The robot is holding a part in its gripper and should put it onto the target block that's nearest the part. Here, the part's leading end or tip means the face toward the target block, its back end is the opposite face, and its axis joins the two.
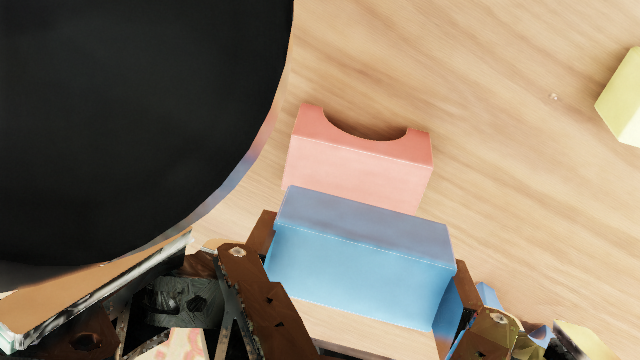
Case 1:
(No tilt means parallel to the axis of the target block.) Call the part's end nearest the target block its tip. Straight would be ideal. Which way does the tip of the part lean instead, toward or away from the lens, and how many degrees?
Away from the lens, 9°
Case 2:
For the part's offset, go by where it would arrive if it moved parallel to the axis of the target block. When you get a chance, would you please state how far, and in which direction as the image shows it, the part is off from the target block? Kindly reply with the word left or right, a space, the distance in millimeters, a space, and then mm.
right 3 mm
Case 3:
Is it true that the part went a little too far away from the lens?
Yes
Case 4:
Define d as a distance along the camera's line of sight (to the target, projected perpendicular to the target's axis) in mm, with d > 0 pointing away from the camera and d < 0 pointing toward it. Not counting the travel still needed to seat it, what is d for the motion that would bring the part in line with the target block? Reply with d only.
-2
